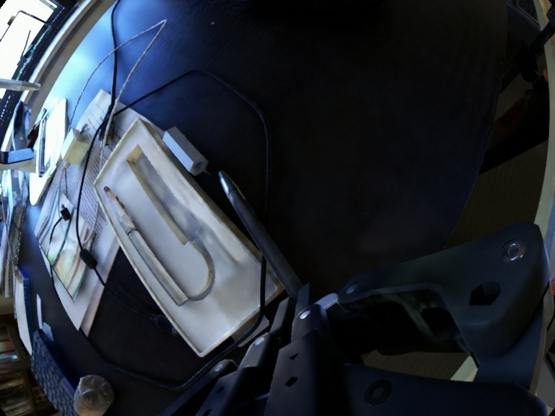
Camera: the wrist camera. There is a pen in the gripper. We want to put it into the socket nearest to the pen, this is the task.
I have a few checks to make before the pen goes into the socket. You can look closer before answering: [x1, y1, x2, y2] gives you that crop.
[160, 110, 260, 210]
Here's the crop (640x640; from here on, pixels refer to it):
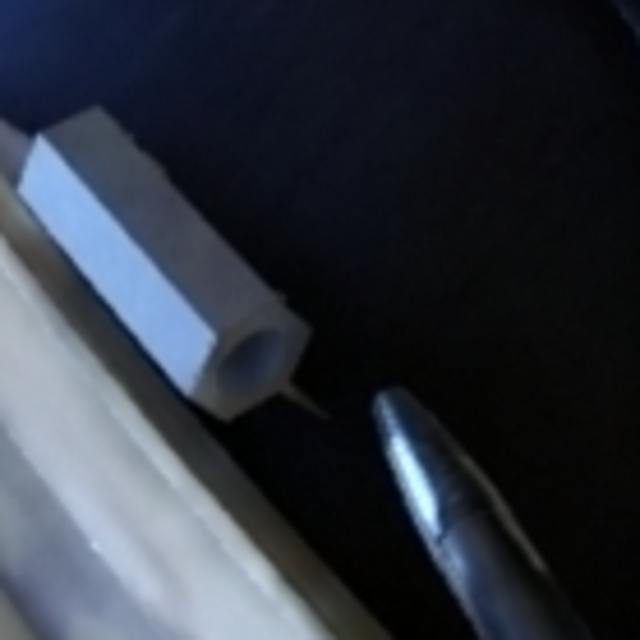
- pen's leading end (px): (390,400)
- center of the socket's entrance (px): (252,363)
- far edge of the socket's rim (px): (269,380)
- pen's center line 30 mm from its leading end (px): (512,600)
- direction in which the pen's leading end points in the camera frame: [-0.53, -0.74, 0.41]
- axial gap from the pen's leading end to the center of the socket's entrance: 16.0 mm
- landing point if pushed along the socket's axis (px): (309,315)
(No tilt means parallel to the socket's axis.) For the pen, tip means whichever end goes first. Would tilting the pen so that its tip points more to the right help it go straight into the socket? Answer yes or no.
no
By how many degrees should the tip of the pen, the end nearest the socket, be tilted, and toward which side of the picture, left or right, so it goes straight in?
10° to the left
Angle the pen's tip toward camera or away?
toward
